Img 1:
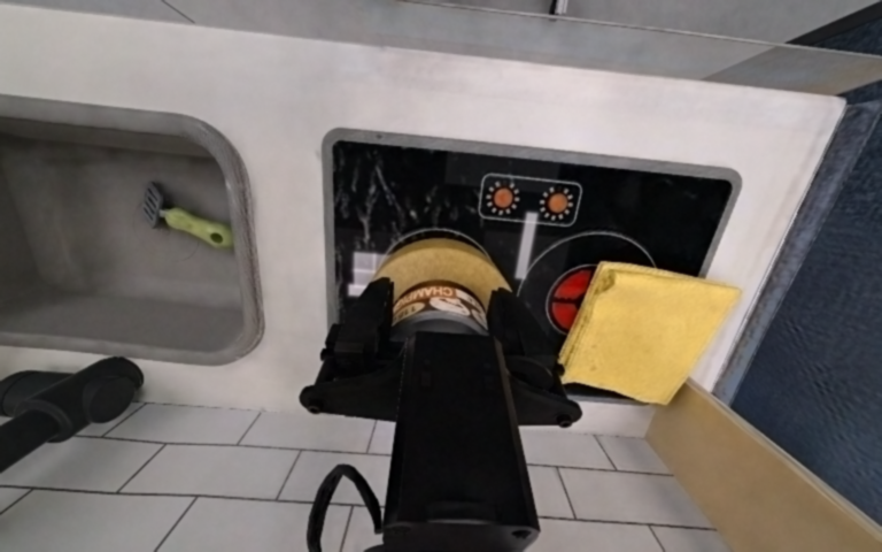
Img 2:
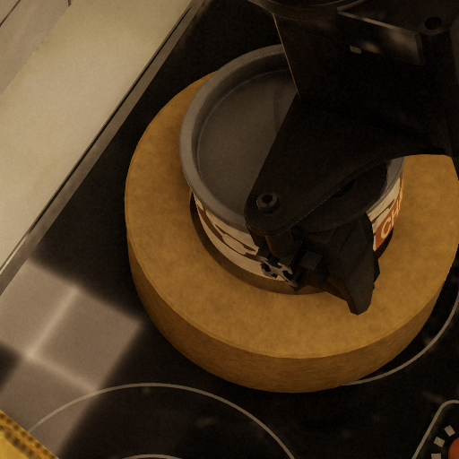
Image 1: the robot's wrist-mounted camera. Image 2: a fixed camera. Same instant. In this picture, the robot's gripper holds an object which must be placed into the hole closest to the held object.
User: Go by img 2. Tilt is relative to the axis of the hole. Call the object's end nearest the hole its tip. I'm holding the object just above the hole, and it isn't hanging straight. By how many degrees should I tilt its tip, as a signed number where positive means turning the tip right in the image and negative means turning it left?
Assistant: -8°

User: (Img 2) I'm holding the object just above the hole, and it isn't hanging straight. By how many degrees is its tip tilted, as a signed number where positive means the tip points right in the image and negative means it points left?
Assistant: 8°

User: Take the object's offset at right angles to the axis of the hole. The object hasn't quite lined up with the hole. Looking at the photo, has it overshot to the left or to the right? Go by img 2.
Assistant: It has overshot to the right.

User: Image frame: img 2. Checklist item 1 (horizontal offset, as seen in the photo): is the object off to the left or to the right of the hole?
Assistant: Right
